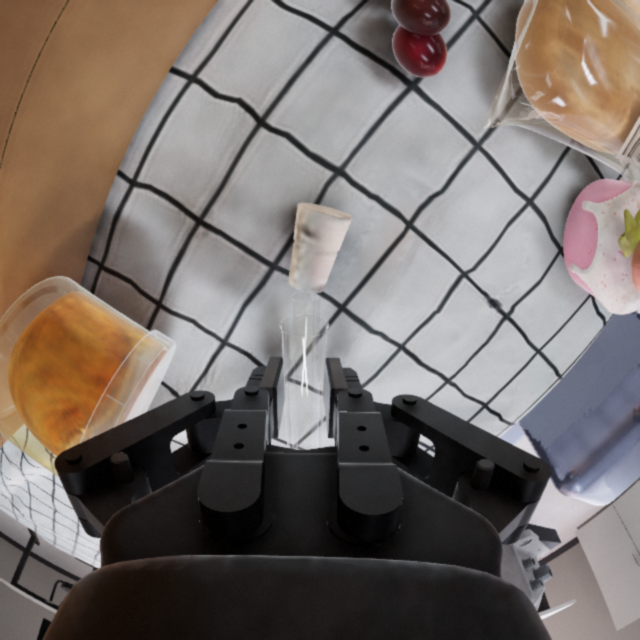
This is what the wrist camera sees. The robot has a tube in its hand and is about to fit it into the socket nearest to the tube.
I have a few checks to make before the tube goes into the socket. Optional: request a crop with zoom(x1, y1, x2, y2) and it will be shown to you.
zoom(210, 210, 370, 370)
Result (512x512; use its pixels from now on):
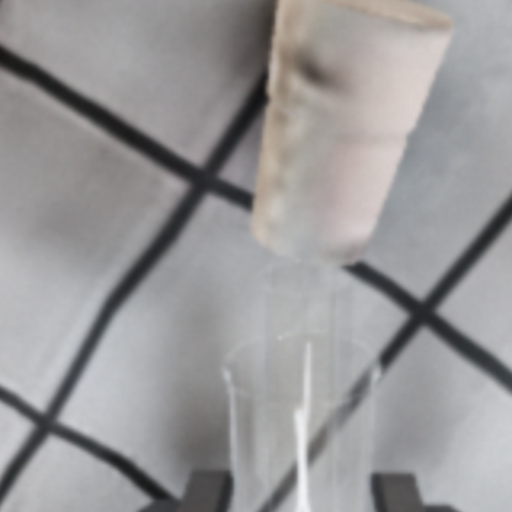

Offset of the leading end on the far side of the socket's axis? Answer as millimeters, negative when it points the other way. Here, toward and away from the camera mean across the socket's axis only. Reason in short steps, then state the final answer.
Leading end at (302, 277), socket at (306, 241)
Gap along the axis ≈ 3.7 mm
Pushed straight in, it lands at (309, 250)
Its miss has a component of 7.9 px towards the camera
Scale that way ≈ 2.86 px/mm
Offset = 7.9 / 2.86 = 2.8 mm
So: -2.8

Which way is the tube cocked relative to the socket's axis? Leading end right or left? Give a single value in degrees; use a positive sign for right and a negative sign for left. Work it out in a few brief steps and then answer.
Leading end at (302, 277)
30 mm back along its center line: (302, 476)
If it were straight, that would be at (255, 470)
The difference has a component of 46.9 px right
At about 7.17 px/mm, that's 46.9 / 7.17 = 6.5 mm
Its tail end leans asin(6.5 / 30) = 13° that way, so its leading end points left
So: -13
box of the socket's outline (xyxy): [255, 220, 357, 264]
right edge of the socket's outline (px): (357, 254)
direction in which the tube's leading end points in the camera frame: [0.02, -0.89, -0.45]
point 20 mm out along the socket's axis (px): (273, 376)
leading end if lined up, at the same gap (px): (300, 268)
